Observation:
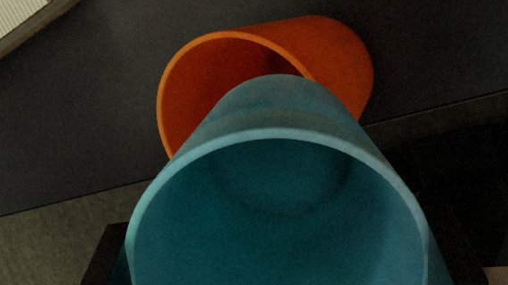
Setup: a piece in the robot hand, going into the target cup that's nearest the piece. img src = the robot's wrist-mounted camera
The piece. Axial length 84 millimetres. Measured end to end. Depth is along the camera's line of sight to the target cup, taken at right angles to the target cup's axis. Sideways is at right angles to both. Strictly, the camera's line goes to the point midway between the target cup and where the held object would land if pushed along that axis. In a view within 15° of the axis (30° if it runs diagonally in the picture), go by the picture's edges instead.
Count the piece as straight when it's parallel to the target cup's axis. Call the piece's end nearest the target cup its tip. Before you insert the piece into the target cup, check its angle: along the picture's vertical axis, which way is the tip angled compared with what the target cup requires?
Up

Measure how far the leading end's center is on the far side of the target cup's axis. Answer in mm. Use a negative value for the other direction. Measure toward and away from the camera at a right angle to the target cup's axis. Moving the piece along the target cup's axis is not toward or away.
-20.3

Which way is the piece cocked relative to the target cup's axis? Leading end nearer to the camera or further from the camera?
Further

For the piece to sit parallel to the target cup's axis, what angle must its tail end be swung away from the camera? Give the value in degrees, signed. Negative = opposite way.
19
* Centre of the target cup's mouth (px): (239, 130)
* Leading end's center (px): (279, 147)
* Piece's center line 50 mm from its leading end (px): (278, 211)
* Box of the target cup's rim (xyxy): [160, 38, 327, 215]
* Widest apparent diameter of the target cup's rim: 188 px
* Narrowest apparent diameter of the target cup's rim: 154 px
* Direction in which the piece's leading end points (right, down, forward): [0.05, -0.40, 0.92]
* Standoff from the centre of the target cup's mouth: 16.2 mm
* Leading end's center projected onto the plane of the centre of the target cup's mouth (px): (297, 131)
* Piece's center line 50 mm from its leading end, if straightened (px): (210, 206)
